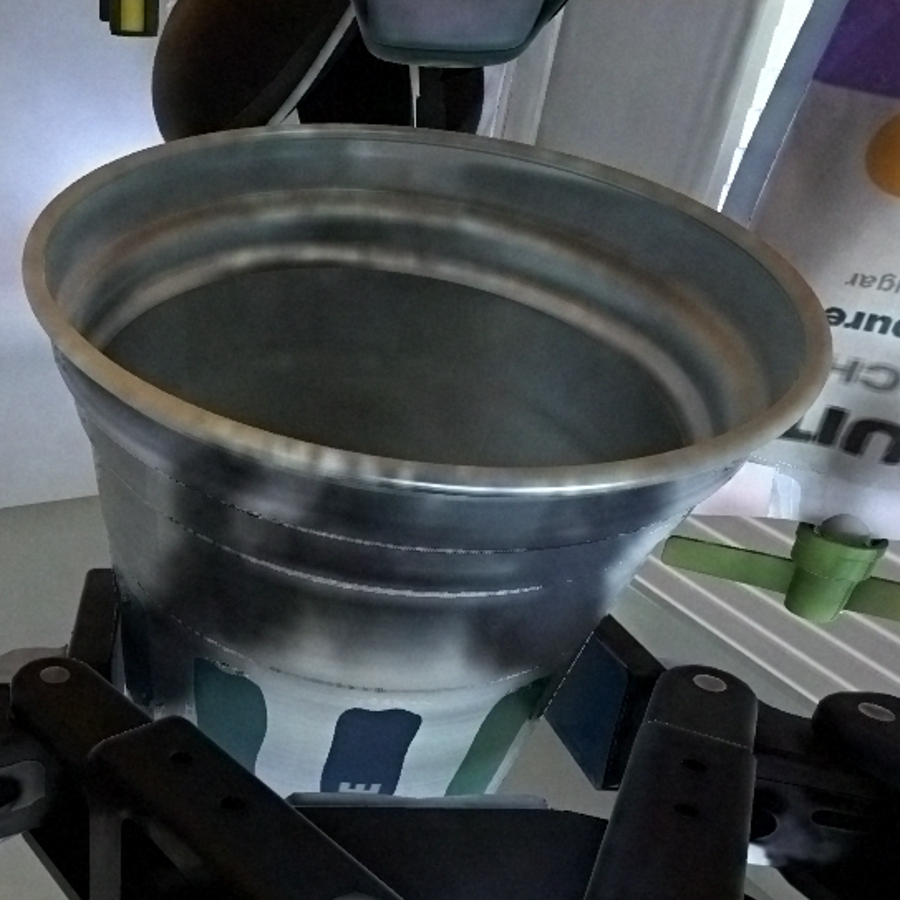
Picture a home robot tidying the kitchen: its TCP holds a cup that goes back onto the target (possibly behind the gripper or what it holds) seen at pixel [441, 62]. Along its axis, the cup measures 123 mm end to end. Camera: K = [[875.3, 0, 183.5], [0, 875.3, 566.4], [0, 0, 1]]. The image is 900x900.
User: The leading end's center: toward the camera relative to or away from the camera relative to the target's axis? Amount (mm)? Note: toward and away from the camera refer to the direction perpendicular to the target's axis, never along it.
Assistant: Can't tell exactly from this view: probably between 9.0 mm toward and 21.0 mm away. A closer look or another angle would help.

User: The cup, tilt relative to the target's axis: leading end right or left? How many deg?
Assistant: right, 3 degrees

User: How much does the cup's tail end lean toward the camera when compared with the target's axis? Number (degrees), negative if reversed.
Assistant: -12

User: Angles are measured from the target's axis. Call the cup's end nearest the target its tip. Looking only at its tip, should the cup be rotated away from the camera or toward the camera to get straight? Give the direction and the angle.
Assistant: Away from the camera, 12°

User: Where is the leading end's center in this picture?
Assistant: (407, 242)

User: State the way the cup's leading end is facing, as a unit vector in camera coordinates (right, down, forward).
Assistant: [0.03, -0.72, -0.69]

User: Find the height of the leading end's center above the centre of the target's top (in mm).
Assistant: 19.5 mm

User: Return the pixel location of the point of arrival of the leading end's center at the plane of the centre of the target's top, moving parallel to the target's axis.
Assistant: (435, 63)

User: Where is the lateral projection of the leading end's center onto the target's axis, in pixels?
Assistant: (413, 236)
